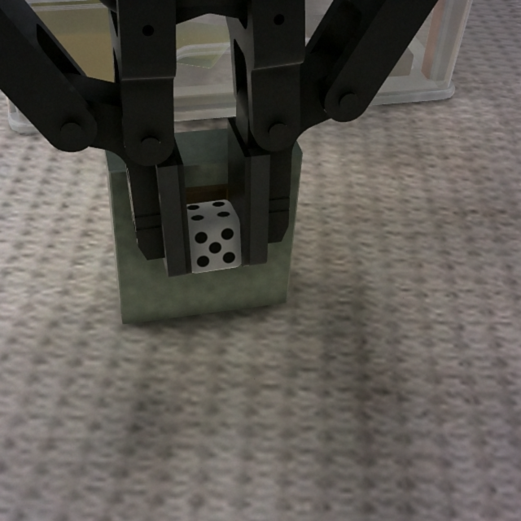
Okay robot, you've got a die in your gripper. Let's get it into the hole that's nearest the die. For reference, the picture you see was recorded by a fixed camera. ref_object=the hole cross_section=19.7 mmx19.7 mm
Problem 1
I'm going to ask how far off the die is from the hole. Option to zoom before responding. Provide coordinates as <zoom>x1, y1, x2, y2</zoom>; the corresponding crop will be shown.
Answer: <zoom>100, 110, 270, 280</zoom>
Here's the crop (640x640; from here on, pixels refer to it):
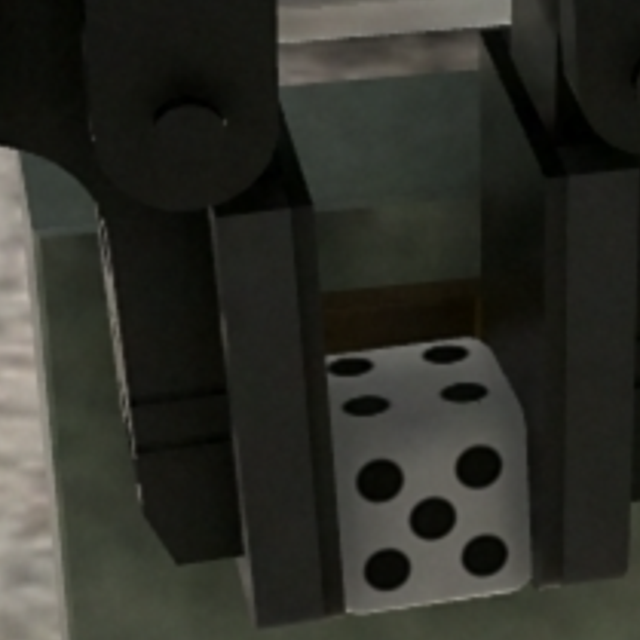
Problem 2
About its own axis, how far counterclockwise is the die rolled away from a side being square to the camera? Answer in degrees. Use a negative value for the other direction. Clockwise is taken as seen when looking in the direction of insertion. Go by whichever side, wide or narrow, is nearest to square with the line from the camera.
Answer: -17
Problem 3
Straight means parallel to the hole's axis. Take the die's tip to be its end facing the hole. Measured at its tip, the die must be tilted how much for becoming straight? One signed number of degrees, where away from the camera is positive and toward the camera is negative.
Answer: -14°
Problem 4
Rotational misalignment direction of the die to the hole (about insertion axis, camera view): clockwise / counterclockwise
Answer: counterclockwise
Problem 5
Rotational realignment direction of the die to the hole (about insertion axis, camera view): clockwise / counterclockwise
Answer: clockwise
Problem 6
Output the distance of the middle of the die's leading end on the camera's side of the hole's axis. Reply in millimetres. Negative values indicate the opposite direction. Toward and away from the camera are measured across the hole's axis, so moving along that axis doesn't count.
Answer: 4
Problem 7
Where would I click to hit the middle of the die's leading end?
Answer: (395, 431)
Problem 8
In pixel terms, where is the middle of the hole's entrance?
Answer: (380, 400)
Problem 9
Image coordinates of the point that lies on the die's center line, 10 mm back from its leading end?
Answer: (418, 485)
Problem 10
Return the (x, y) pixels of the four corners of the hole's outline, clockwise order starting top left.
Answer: (258, 316), (501, 292), (494, 479), (263, 505)
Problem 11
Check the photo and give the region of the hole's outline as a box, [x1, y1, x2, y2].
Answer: [258, 292, 501, 505]
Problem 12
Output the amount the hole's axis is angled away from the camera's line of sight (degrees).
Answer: 40°
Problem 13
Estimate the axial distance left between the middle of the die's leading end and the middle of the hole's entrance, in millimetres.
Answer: 9 mm
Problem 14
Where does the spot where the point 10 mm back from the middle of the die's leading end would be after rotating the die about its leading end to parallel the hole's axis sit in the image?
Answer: (419, 513)
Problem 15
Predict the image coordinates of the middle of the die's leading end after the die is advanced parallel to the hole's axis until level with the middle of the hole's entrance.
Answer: (374, 359)
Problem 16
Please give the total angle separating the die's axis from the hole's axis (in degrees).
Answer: 15°
